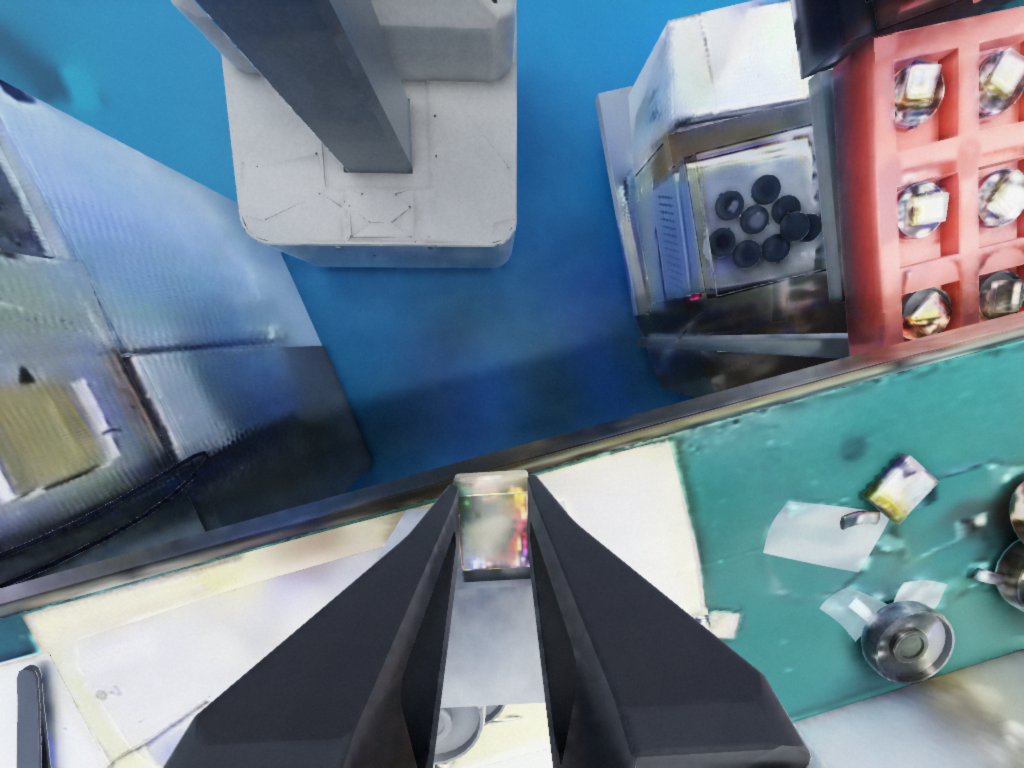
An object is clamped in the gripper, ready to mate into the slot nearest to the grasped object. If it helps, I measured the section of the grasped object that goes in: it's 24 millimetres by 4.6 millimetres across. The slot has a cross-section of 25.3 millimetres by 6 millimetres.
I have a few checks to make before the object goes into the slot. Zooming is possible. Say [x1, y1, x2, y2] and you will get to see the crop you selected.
[430, 410, 630, 610]
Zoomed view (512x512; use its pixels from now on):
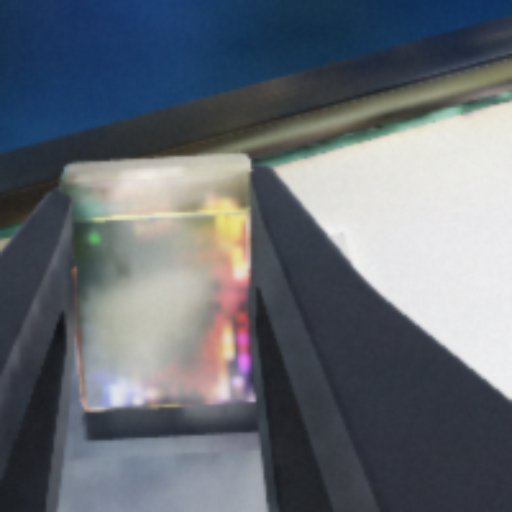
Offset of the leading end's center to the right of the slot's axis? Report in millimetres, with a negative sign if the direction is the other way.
-0.1
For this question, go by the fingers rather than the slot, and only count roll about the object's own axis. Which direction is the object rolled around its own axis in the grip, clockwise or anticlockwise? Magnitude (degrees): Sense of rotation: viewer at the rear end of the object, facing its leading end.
Clockwise, 2 deg
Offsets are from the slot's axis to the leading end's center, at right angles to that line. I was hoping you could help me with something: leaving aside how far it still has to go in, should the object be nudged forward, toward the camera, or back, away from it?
forward
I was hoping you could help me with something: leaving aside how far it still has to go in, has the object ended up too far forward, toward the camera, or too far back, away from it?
back
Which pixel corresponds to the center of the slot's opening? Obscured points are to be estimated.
(175, 419)
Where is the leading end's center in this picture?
(173, 397)
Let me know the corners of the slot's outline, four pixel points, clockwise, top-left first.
(83, 409), (269, 399), (272, 431), (76, 441)
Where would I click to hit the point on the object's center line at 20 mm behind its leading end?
(162, 259)
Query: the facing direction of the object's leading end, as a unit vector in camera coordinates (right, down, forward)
[0.06, 0.99, 0.16]
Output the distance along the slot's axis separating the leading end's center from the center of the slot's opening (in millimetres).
1.9 mm
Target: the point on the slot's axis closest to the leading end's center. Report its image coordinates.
(174, 406)
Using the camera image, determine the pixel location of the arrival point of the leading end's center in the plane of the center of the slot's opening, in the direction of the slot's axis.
(174, 410)
